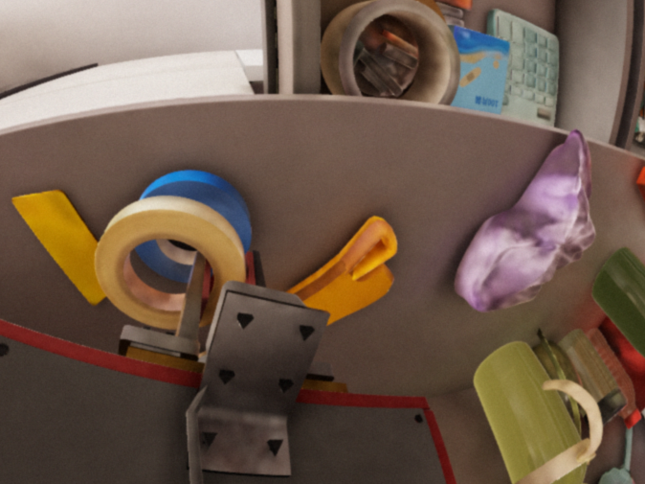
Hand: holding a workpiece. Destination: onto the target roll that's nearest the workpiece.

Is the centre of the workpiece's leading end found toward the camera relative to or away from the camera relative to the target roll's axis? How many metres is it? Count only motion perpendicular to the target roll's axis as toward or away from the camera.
0.0038 m toward
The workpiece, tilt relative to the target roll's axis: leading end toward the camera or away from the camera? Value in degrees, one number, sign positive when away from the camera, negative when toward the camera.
1
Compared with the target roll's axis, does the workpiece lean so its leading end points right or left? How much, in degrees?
0°
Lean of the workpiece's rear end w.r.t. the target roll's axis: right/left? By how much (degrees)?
0°
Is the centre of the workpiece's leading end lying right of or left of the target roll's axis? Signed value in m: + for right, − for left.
-0.0069
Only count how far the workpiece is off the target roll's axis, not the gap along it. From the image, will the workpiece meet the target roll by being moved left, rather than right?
No
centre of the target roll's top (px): [189, 237]
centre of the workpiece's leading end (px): [171, 261]
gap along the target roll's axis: 0.0303 m
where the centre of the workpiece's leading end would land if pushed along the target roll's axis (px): [179, 229]
